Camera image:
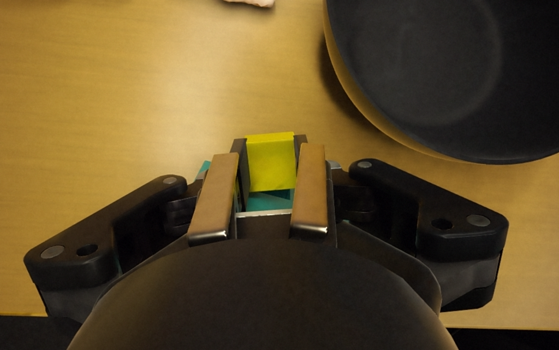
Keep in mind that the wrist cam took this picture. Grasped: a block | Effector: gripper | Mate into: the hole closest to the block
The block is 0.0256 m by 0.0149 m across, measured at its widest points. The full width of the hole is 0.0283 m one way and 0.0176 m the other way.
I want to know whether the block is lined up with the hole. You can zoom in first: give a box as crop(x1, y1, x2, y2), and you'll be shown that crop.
crop(200, 120, 320, 240)
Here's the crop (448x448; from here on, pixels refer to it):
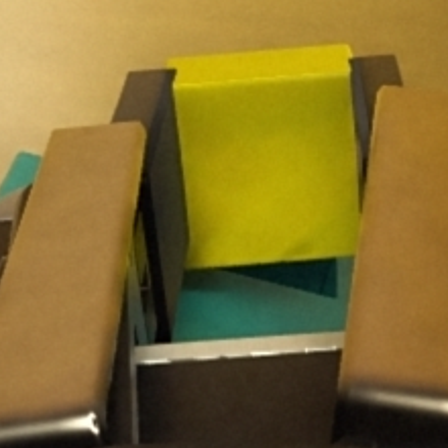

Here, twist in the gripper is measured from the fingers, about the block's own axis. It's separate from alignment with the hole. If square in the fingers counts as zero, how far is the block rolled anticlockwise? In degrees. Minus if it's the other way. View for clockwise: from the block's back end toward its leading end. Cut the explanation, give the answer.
1

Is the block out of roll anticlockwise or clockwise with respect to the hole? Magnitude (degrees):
Anticlockwise, 2 deg

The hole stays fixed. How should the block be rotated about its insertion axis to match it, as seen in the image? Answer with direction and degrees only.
clockwise 2 degrees

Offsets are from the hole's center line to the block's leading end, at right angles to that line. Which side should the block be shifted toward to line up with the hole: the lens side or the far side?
the far side

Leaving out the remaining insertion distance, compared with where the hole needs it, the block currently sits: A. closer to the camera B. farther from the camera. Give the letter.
A

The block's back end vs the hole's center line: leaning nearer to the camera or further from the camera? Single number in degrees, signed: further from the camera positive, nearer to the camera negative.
2

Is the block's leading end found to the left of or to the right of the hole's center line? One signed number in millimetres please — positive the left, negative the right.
-3.6

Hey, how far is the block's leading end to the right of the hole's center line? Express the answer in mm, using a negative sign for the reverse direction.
3.6
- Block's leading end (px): (273, 243)
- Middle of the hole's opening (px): (246, 248)
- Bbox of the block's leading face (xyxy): [180, 216, 368, 271]
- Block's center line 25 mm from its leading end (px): (257, 71)
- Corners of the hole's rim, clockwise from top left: (161, 200), (336, 245), (337, 299), (147, 251)
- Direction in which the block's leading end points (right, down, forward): [0.08, 0.93, 0.35]
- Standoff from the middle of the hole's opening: 7.4 mm
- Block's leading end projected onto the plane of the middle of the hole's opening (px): (260, 288)
